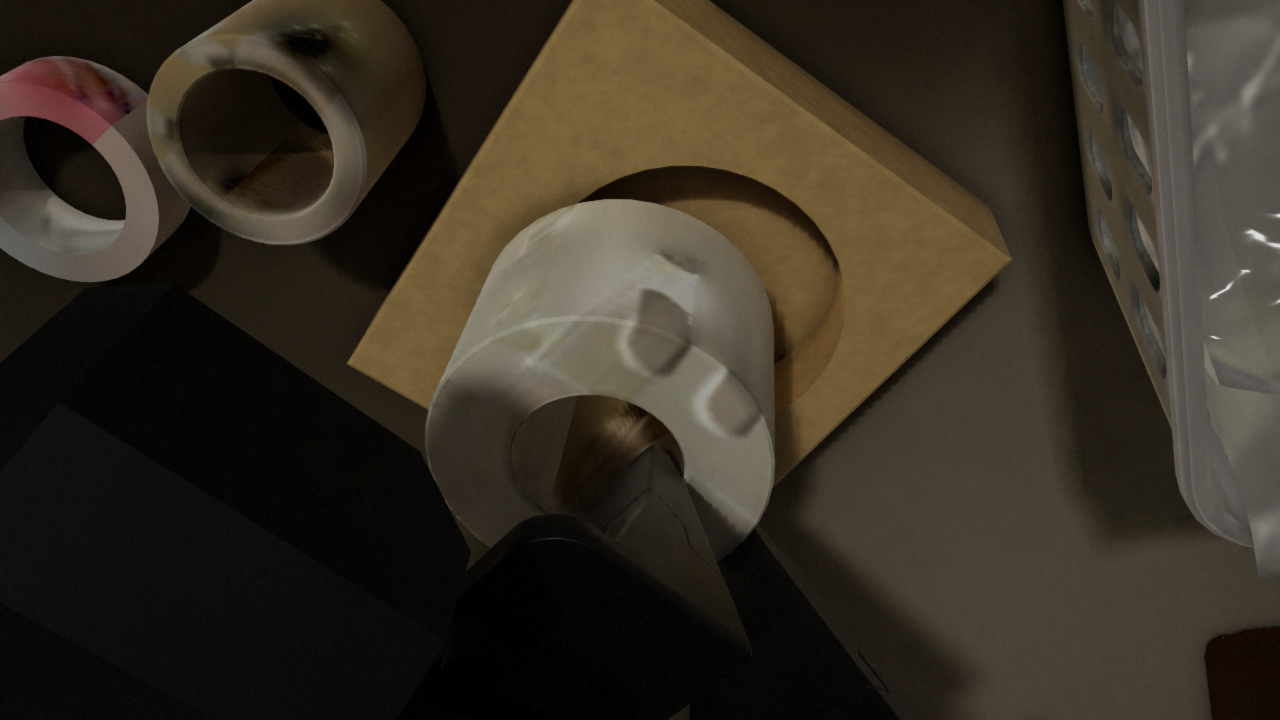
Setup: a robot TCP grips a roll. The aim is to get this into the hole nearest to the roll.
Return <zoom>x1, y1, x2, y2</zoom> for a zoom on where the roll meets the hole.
<zoom>210, 0, 930, 720</zoom>
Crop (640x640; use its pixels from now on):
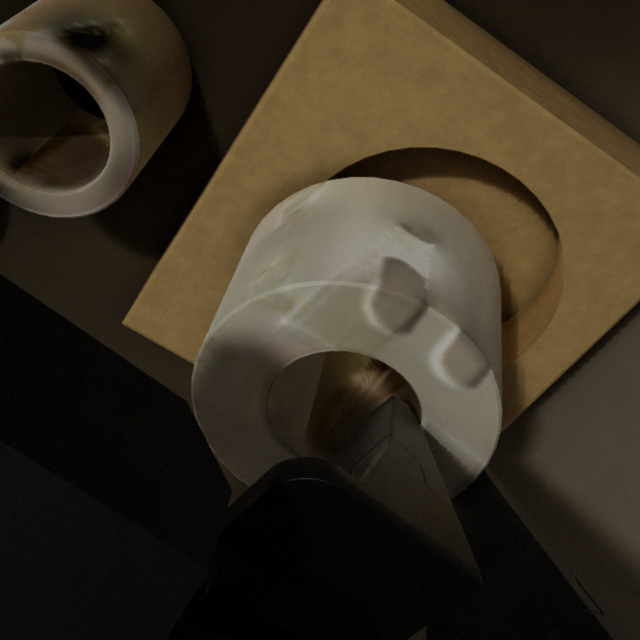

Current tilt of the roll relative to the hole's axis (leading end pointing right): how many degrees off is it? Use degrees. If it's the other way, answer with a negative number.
1

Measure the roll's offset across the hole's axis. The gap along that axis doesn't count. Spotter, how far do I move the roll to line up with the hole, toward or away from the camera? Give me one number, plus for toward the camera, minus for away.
+3 mm

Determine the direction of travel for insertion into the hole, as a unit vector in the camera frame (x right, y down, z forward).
[0.09, -0.56, 0.82]

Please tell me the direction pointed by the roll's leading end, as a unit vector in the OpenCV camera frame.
[0.10, -0.56, 0.82]

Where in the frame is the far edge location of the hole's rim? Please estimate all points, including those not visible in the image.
x=406, y=383

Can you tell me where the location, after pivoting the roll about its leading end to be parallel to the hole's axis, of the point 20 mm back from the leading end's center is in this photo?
x=359, y=347

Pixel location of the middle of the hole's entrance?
x=424, y=276

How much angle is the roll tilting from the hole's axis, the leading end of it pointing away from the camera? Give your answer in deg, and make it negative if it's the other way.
-1

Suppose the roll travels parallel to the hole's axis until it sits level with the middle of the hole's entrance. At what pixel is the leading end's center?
x=372, y=280

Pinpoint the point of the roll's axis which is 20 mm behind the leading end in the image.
x=358, y=347

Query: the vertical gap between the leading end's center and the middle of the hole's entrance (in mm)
7

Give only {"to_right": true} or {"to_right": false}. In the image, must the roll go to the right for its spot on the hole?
{"to_right": true}

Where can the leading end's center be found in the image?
x=369, y=296

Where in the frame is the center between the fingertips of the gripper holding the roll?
x=432, y=443
